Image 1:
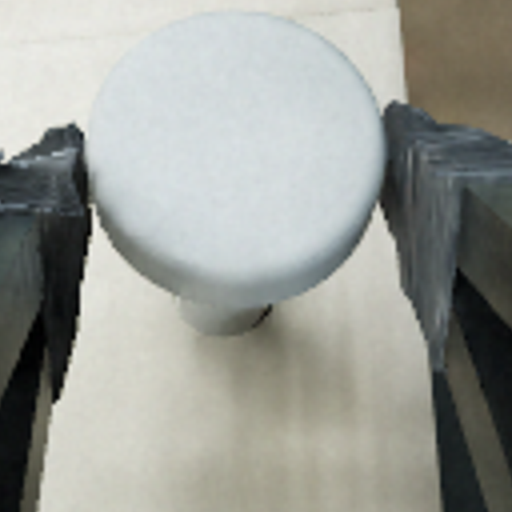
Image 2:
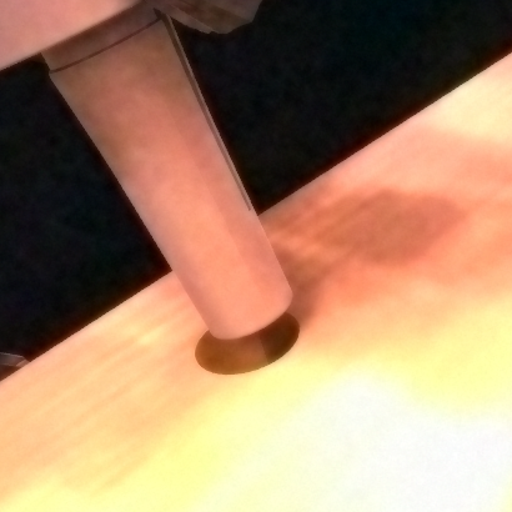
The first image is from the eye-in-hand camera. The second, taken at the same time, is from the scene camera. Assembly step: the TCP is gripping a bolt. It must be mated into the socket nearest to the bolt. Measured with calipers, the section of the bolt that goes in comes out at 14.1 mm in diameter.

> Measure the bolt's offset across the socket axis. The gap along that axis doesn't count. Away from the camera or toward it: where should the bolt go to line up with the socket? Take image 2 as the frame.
Toward it
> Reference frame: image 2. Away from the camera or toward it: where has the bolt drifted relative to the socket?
Away from it
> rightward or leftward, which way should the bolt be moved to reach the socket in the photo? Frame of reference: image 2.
leftward
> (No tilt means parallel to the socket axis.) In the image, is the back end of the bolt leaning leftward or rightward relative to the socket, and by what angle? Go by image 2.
Leftward, 9°
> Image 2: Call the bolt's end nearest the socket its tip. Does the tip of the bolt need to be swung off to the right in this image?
No.
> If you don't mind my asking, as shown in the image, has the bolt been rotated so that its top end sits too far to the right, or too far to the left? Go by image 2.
Its top end sits 9° too far to the left.
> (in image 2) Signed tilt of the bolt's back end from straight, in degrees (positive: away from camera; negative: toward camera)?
+8°
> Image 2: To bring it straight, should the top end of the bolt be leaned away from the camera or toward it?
Lean it 8 degrees toward the camera.
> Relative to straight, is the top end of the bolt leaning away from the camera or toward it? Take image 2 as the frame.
It leans 8 degrees away from the camera.
